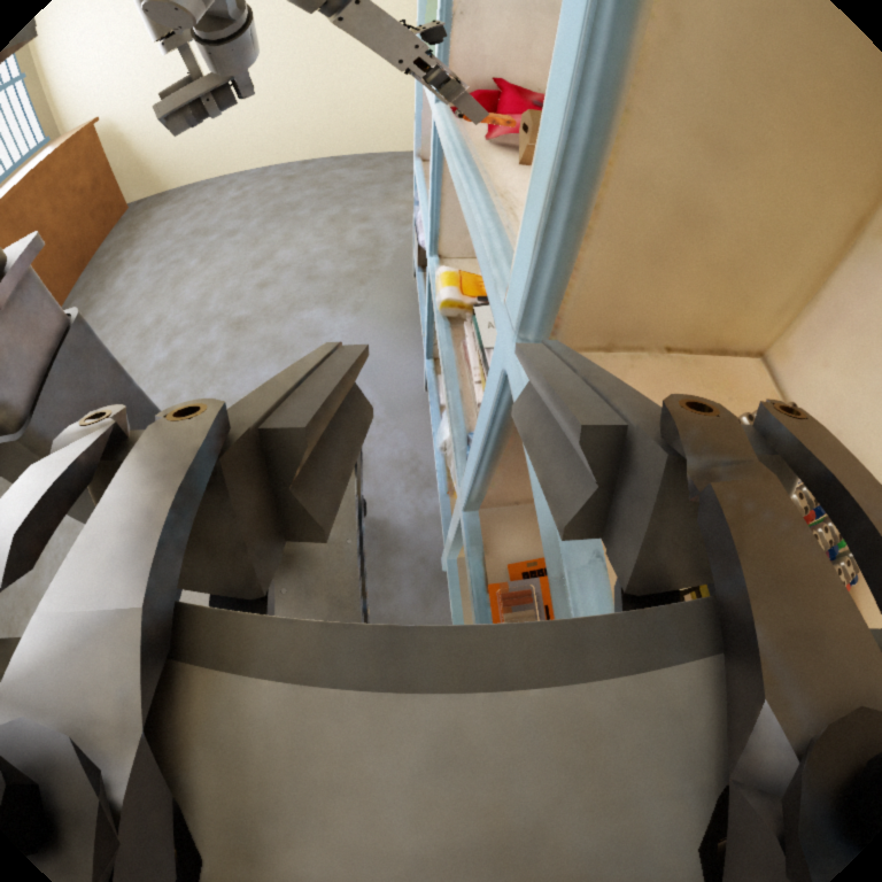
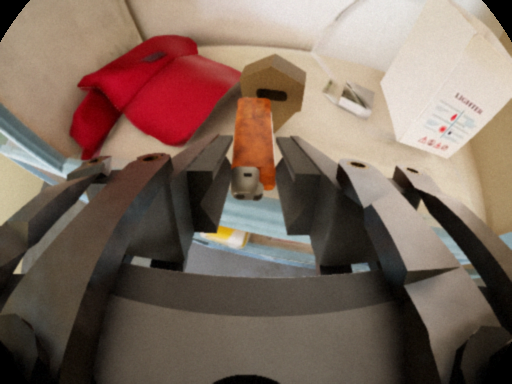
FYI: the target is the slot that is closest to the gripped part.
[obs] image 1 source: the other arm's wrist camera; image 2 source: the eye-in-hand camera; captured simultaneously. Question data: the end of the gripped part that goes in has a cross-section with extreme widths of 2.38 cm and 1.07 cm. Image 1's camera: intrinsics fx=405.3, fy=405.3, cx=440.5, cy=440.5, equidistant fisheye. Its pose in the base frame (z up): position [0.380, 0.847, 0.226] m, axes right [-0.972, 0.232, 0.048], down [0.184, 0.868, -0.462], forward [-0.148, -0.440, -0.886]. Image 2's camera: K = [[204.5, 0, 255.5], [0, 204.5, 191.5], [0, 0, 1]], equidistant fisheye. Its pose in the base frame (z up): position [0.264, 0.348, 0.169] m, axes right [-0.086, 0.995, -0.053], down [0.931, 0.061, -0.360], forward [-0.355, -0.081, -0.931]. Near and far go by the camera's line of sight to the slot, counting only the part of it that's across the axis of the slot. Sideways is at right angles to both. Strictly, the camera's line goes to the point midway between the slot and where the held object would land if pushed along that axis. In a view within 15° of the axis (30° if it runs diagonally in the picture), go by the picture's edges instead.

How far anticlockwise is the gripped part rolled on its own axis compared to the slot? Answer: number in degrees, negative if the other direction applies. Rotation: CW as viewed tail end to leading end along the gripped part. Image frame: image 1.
-5
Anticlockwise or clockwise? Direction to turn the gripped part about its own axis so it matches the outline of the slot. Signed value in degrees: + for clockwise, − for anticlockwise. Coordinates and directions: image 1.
-5
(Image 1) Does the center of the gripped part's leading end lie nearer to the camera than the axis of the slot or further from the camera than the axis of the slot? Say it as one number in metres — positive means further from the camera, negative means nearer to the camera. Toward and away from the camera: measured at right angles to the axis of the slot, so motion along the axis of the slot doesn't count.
+0.009
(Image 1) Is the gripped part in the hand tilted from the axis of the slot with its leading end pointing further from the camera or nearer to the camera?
Further
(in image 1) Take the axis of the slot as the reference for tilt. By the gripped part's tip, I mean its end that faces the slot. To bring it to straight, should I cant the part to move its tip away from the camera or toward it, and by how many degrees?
Tip toward the camera, 14°
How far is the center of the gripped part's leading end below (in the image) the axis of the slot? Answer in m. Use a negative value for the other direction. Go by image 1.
-0.007
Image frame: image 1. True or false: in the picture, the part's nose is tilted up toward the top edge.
False
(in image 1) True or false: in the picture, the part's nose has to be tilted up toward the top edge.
True
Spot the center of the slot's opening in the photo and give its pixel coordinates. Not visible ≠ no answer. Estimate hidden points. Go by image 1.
[525, 127]
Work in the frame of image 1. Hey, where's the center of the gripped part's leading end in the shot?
[512, 121]
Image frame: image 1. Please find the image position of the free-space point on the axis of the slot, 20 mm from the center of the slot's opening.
[510, 126]
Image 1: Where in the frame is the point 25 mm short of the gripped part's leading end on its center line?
[495, 118]
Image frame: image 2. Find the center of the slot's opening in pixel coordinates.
[271, 95]
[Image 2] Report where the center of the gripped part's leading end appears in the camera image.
[254, 102]
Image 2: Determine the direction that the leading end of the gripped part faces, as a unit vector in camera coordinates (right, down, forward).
[0.00, -0.88, 0.48]
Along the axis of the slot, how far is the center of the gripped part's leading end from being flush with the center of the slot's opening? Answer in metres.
0.016 m
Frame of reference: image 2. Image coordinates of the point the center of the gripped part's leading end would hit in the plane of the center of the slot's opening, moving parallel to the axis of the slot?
[258, 89]
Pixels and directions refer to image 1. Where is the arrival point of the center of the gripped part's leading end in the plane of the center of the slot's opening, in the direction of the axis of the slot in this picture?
[523, 122]
